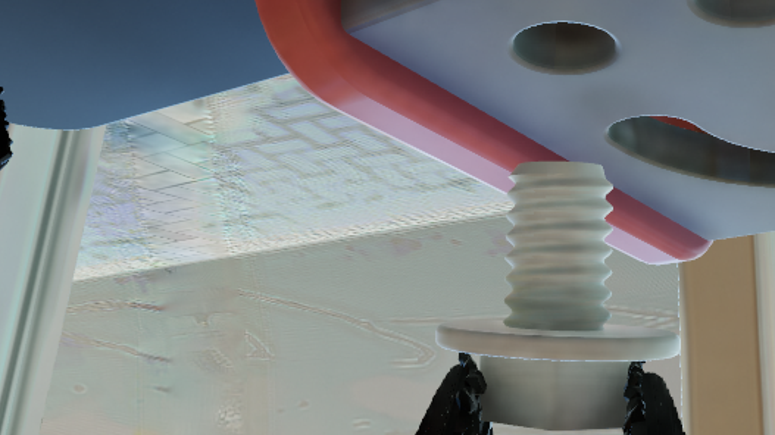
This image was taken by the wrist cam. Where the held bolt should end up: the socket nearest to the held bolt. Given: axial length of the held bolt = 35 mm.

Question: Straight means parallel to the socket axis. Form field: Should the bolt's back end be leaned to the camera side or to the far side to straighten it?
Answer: The back end should be leaned 15° to the camera side.

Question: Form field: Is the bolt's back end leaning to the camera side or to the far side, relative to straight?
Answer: The back end leans 15° to the far side.

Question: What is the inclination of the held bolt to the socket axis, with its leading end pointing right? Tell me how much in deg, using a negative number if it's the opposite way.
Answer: 0
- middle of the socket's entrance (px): (564, 48)
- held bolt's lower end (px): (557, 165)
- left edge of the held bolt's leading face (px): (510, 164)
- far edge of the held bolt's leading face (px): (557, 170)
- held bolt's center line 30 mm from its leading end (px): (553, 378)
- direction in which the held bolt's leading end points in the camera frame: [0.03, -0.99, 0.13]
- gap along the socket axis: 18.9 mm
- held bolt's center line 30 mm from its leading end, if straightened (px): (552, 377)
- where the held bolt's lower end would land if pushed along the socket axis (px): (560, 48)
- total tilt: 15°
